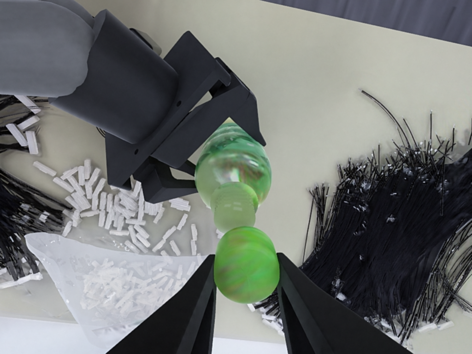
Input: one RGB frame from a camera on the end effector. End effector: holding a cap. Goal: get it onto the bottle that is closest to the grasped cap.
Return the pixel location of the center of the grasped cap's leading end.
(245, 253)
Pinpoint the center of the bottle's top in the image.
(234, 219)
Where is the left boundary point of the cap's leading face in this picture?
(215, 254)
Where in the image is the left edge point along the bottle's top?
(213, 220)
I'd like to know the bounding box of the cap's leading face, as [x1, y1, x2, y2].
[216, 225, 274, 279]
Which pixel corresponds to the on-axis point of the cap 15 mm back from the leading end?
(246, 269)
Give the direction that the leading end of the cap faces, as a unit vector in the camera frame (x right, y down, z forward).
[0.01, -0.18, 0.98]
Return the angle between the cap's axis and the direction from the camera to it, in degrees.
28°
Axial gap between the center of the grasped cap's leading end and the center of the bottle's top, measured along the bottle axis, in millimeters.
20.0 mm
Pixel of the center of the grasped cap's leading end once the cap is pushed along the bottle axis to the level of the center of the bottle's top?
(243, 229)
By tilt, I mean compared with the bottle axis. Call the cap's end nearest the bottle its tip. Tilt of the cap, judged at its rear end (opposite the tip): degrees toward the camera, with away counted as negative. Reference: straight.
13°
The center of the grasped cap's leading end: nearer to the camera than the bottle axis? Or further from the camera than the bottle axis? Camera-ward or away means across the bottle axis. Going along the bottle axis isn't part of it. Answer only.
Further
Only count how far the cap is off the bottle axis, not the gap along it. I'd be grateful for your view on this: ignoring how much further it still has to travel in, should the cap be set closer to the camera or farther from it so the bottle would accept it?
closer
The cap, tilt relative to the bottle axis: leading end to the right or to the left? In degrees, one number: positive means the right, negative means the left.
0
